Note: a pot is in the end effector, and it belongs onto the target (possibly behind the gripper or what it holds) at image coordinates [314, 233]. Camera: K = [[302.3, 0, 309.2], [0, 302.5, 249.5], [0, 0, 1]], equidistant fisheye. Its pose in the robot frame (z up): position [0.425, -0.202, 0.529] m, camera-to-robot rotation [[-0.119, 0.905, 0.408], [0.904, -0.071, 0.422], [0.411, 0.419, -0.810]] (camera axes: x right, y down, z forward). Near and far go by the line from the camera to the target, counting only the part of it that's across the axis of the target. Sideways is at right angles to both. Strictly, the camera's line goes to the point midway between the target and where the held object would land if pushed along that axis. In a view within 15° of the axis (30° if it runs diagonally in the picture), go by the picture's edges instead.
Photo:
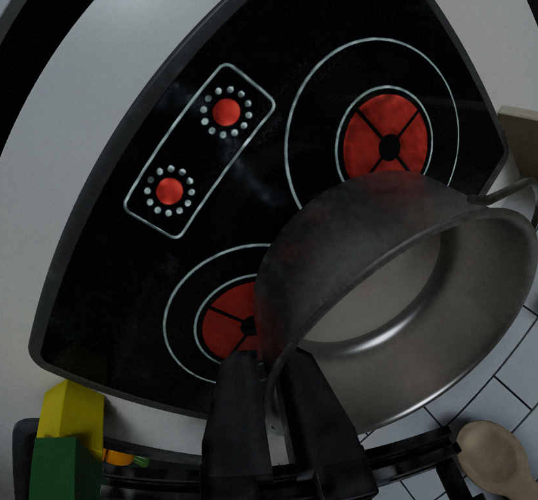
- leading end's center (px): (364, 275)
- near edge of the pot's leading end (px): (295, 215)
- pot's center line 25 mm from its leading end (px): (391, 310)
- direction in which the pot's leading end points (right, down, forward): [-0.33, -0.54, 0.78]
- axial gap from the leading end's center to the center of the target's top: 18.1 mm
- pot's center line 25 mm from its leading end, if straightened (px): (396, 304)
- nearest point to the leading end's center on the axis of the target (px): (332, 249)
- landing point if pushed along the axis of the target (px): (345, 258)
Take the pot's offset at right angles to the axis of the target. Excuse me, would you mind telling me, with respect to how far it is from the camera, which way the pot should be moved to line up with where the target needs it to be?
Nearer the camera
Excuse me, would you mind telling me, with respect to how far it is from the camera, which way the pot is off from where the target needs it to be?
Too far from the camera
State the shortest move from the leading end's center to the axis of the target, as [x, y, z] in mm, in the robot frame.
[-15.2, -20.3, 0.0]
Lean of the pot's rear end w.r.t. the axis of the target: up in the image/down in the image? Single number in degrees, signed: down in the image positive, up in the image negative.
+8
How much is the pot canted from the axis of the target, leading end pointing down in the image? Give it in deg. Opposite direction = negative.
-8
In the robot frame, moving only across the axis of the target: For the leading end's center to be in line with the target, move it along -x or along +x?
-x
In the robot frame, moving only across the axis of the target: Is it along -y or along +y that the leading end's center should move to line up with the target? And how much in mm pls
20.3 mm -y
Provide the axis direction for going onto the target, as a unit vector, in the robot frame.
[0.00, 0.00, -1.00]
